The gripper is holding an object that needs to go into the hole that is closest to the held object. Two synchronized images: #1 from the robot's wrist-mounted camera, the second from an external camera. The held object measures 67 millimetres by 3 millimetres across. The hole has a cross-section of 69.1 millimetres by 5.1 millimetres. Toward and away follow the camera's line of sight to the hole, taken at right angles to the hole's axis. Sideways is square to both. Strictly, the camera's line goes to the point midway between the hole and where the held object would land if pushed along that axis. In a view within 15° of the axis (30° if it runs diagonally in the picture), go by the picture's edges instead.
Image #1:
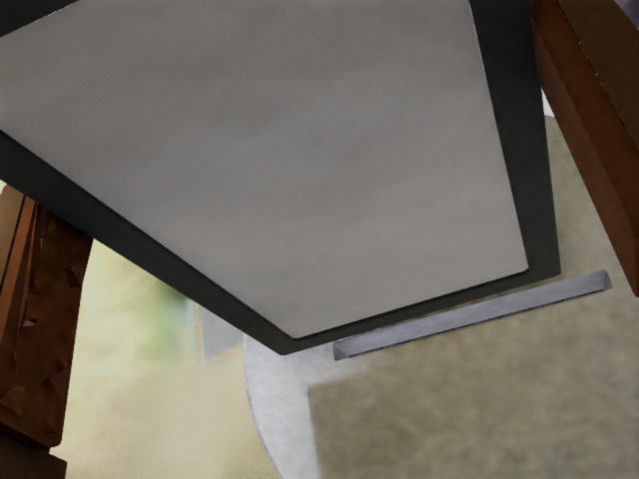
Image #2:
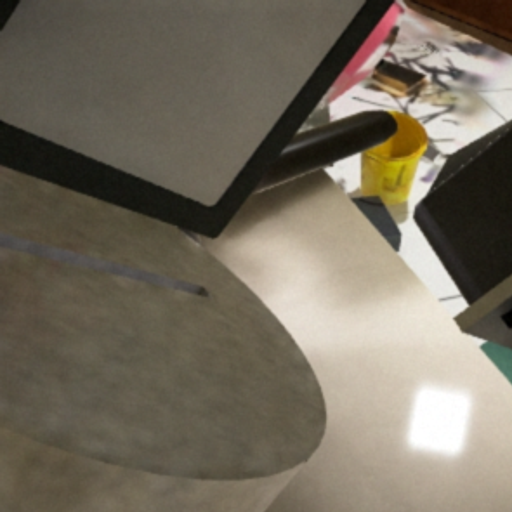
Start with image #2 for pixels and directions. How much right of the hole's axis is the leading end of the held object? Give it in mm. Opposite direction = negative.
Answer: -7.1

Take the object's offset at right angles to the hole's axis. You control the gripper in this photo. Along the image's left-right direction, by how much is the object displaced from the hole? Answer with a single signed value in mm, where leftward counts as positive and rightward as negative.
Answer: +7.1 mm

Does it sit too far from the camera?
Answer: No.

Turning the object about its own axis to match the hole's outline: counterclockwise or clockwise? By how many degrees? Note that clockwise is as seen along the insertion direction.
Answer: clockwise, 1.0°

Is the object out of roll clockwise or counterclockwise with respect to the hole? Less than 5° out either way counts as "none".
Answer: none

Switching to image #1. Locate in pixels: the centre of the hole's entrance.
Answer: (464, 317)

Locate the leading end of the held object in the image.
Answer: (413, 312)

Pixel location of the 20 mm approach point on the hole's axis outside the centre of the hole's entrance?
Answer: (450, 289)

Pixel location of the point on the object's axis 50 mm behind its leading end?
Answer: (343, 220)

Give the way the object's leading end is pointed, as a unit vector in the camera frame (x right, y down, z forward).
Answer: [0.35, 0.40, 0.85]

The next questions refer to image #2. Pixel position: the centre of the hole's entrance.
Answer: (89, 262)

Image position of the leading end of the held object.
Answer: (88, 193)

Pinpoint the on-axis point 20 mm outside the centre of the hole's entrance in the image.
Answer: (145, 185)

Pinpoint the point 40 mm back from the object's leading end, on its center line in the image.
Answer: (212, 15)

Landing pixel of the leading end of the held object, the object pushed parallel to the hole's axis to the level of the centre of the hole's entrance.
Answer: (45, 253)

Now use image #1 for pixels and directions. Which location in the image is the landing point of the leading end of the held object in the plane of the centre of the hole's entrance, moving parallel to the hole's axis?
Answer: (425, 330)
